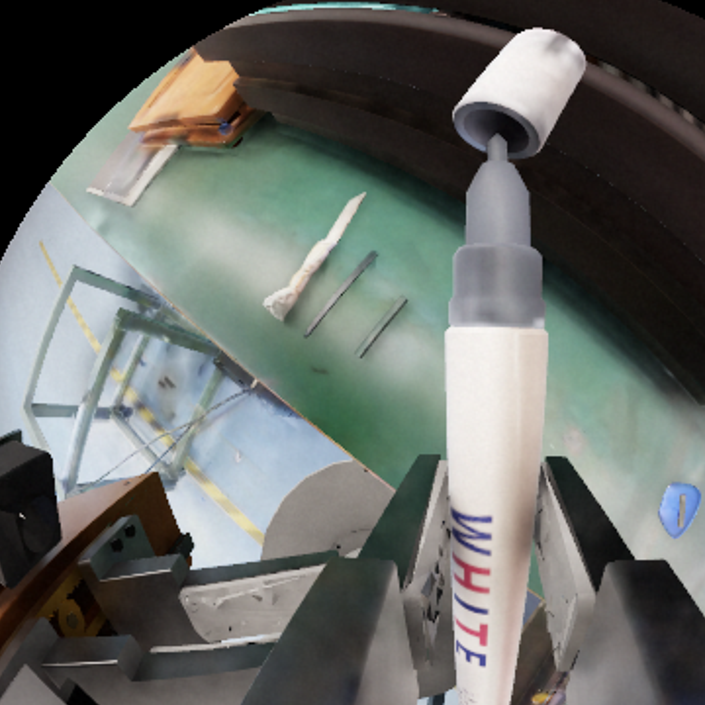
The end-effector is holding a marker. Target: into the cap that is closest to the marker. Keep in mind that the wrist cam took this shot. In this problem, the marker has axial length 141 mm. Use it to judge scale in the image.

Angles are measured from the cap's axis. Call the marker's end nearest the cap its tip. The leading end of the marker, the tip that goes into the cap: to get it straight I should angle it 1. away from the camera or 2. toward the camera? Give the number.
1

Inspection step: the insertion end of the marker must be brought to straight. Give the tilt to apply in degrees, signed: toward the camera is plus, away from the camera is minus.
-6°

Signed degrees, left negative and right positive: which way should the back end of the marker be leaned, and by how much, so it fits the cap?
-24°

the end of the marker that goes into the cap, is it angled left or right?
left

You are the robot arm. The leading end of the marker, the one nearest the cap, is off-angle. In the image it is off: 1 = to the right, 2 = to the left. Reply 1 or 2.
2
